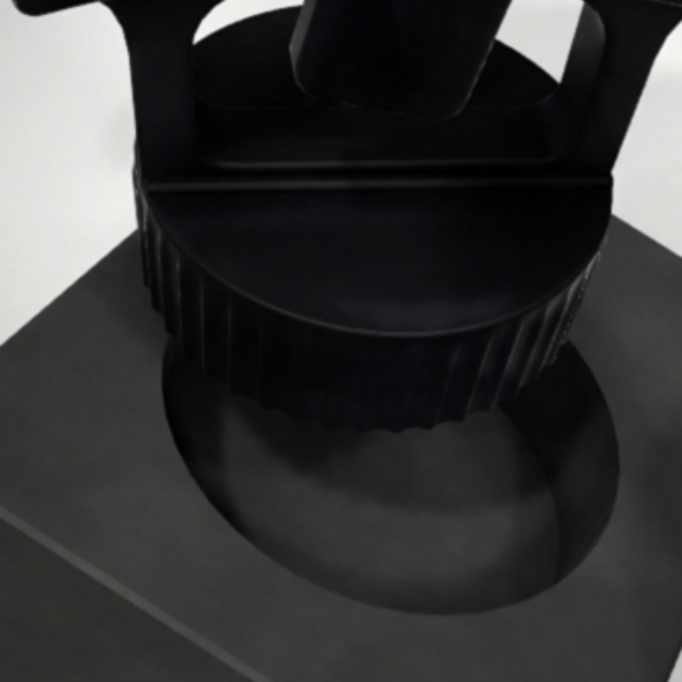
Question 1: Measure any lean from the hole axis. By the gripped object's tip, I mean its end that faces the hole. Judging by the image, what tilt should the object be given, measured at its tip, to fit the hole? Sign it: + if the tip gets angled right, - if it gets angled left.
-9°
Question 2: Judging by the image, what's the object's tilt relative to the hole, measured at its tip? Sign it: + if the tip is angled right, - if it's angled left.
9°
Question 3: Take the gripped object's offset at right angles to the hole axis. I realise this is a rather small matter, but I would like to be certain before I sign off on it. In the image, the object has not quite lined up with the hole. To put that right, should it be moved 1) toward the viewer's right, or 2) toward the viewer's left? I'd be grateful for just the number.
1
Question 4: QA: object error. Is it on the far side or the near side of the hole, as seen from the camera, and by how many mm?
Far side, 17.1 mm
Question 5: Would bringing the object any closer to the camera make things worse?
No
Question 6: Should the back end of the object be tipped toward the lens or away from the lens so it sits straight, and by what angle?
Away from the lens, 5°
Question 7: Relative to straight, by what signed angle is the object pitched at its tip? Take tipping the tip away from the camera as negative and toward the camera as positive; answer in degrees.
-5°
